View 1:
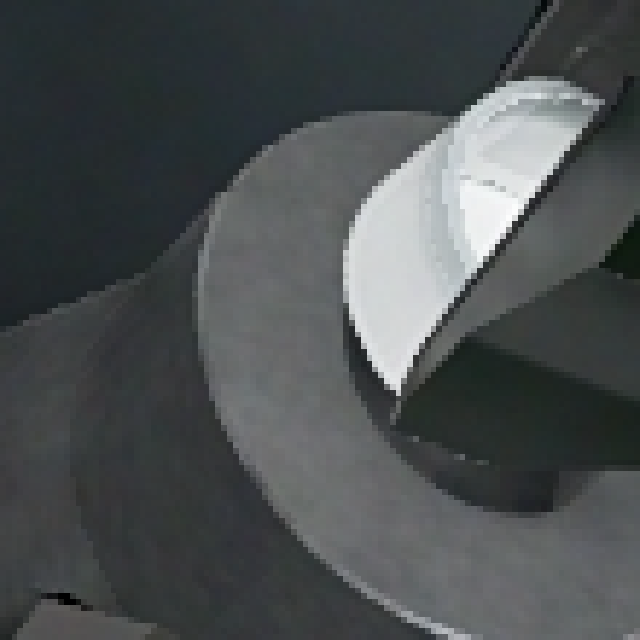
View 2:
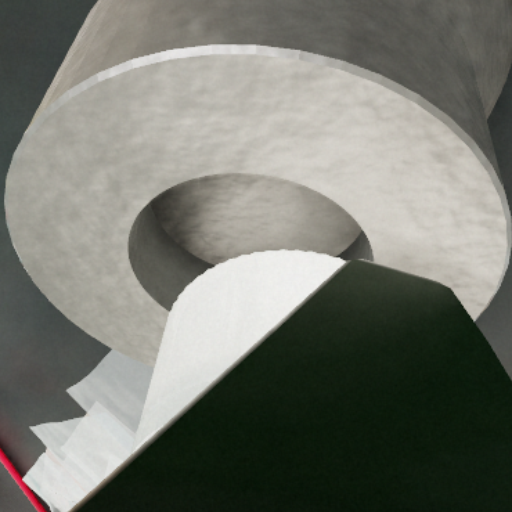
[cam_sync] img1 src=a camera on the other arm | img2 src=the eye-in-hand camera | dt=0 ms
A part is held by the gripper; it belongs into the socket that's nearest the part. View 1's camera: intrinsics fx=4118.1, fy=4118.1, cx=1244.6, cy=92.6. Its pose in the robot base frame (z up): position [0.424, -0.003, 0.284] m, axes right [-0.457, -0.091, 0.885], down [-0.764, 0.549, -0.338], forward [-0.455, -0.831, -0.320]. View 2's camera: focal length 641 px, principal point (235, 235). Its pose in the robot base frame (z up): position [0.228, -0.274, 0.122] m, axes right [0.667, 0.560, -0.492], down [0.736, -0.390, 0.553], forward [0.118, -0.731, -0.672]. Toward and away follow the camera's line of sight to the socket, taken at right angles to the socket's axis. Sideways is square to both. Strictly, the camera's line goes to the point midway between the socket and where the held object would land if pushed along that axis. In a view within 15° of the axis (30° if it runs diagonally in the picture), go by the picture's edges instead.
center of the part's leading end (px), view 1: (472, 307)
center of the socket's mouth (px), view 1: (484, 372)
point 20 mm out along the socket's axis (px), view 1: (584, 278)
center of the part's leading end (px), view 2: (290, 338)
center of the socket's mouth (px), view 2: (249, 267)
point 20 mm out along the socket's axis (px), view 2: (231, 405)
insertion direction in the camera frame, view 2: [0.11, -0.73, 0.67]
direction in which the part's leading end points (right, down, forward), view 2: [0.10, -0.65, 0.75]
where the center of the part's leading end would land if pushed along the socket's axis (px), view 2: (293, 283)
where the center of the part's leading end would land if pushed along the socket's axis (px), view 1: (429, 349)
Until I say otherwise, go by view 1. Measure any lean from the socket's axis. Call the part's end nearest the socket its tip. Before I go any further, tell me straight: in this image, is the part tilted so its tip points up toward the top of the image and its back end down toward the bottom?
Yes
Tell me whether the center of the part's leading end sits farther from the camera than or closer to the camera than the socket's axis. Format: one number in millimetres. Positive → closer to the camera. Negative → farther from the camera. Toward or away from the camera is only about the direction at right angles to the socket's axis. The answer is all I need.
3
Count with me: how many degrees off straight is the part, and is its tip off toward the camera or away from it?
4 degrees, away from the camera.
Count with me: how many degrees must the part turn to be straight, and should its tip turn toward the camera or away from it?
4 degrees, toward the camera.
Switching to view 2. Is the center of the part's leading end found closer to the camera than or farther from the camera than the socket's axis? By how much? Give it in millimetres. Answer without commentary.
2 mm farther
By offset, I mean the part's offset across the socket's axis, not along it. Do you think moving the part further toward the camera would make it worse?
No
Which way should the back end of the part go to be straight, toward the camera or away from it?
Away from the camera, by 6°.
